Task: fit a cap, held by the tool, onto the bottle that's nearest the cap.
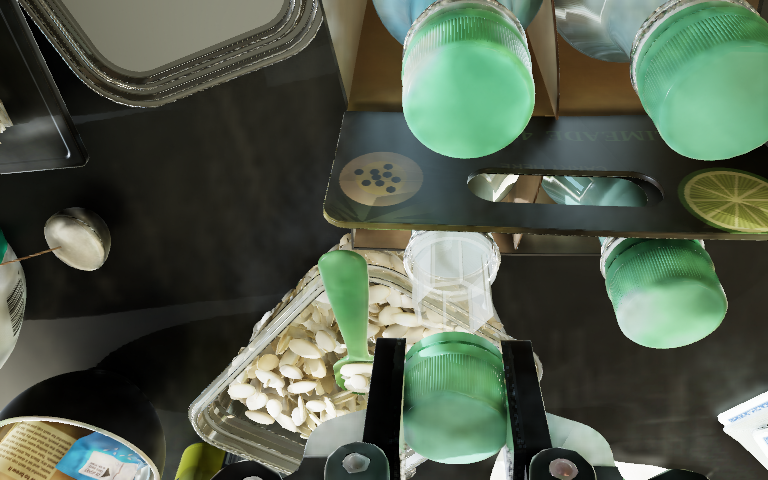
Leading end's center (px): [453, 367]
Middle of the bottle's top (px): [452, 308]
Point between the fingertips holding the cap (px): [453, 367]
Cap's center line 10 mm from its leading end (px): [454, 399]
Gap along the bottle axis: 1.28 cm
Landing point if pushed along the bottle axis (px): [452, 327]

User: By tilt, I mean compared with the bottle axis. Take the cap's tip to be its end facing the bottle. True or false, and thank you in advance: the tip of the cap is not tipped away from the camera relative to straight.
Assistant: False

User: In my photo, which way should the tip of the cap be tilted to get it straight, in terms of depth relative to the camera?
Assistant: Toward the camera

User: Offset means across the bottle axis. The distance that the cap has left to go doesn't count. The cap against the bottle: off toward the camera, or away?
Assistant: away
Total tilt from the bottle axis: 5 degrees
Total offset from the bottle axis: 0.71 cm
